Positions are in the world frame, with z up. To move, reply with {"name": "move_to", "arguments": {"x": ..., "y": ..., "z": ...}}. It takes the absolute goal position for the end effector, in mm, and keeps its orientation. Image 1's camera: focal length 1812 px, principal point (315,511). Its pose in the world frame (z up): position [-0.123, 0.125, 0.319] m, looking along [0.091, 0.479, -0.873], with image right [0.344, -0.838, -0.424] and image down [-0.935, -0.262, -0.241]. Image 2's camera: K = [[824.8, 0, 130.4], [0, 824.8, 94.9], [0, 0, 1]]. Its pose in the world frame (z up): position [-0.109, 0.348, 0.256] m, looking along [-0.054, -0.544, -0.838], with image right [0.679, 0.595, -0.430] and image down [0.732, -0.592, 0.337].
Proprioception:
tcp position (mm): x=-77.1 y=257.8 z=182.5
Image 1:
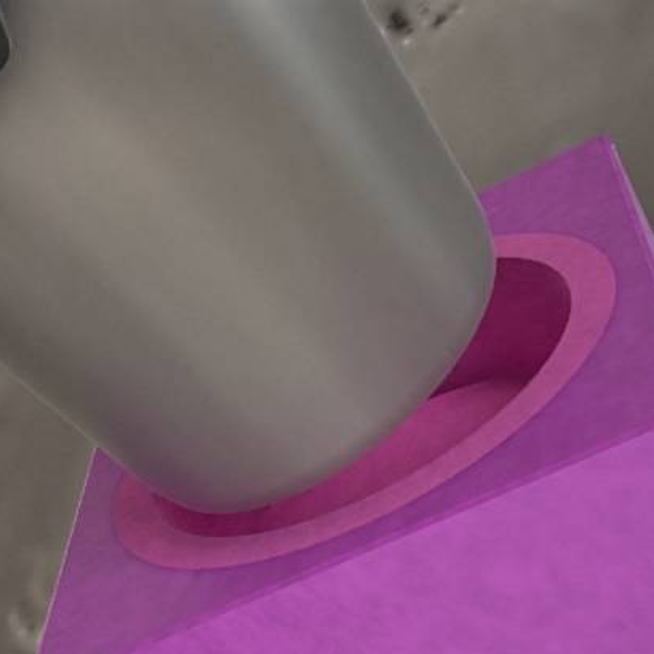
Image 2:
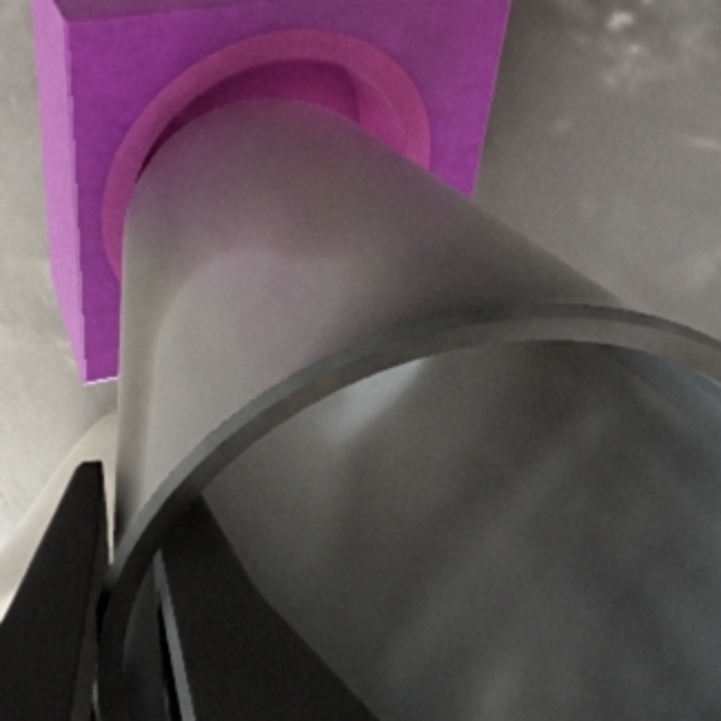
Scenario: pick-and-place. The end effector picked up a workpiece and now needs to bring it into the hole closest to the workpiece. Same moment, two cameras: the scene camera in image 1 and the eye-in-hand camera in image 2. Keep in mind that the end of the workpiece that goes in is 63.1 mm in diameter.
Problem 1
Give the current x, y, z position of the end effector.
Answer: x=-77.1 y=257.8 z=182.5
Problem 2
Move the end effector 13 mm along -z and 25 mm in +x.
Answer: {"name": "move_to", "arguments": {"x": -52.1, "y": 257.8, "z": 169.5}}
